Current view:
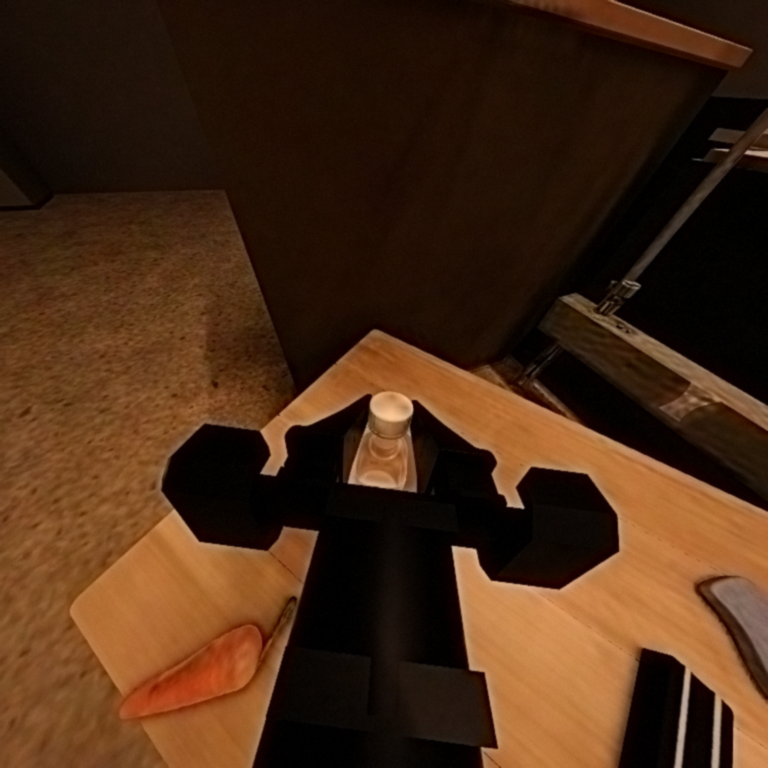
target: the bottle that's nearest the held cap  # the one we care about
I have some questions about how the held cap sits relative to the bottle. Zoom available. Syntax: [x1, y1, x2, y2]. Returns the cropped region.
[360, 380, 460, 480]
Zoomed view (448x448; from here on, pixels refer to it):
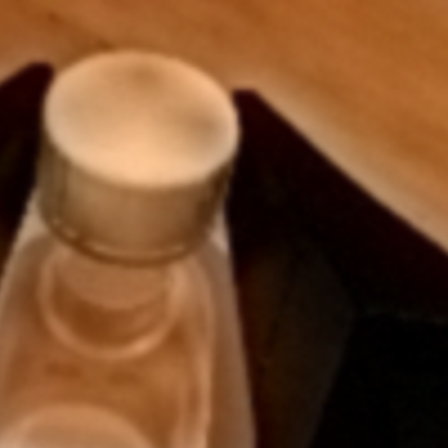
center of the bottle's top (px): (116, 248)
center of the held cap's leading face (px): (128, 194)
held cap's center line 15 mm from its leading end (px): (138, 130)
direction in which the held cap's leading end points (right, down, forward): [-0.10, 0.79, 0.60]
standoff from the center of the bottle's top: 29.7 mm
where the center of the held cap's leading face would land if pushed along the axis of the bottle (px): (114, 270)
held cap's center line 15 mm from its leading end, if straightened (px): (136, 148)
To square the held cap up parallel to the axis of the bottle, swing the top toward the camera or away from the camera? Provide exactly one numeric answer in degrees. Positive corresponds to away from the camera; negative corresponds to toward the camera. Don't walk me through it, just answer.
-14
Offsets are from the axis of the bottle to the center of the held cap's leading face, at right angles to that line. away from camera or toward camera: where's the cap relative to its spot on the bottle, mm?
toward camera, 4.6 mm
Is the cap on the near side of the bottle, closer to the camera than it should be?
Yes
